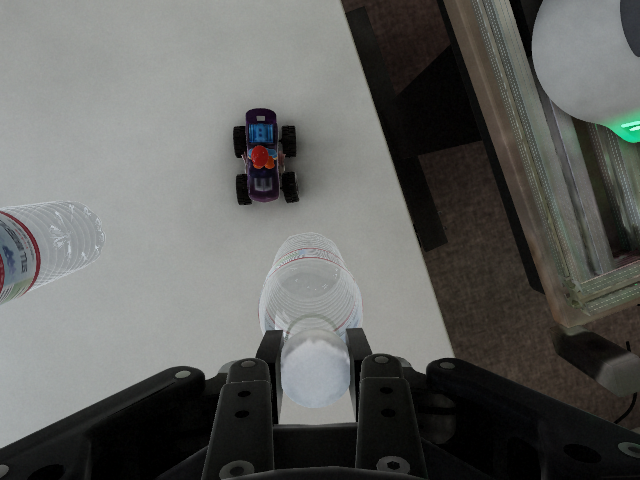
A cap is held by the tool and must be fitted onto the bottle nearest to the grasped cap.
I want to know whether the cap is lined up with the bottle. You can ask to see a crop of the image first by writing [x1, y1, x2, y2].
[230, 260, 380, 410]
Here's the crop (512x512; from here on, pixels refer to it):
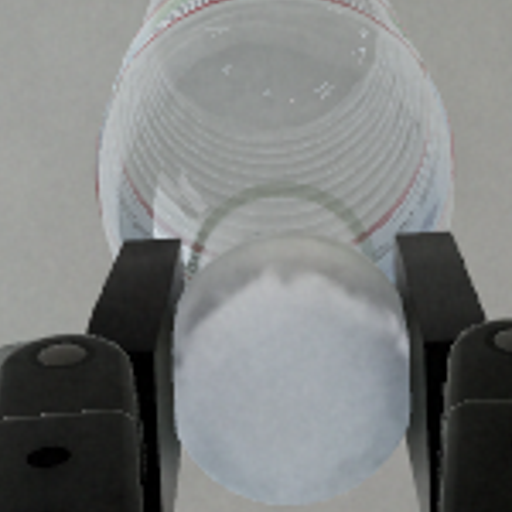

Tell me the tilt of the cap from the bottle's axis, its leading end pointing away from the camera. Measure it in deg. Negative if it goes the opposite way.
4

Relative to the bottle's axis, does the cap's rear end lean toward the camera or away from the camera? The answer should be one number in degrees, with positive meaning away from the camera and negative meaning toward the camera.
-4

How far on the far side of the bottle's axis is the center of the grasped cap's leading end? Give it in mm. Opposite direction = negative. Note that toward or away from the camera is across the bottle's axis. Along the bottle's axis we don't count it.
-6.7

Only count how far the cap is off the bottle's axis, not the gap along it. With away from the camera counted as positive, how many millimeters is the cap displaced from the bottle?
-6.7 mm
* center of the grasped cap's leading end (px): (290,348)
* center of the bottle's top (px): (283,305)
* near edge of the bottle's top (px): (278,227)
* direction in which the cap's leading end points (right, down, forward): [-0.03, -0.09, 1.00]
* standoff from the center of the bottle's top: 26.5 mm
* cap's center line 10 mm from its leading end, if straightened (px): (292,389)
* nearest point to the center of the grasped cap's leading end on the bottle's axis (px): (289,401)
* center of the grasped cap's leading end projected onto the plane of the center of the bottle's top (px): (284,259)
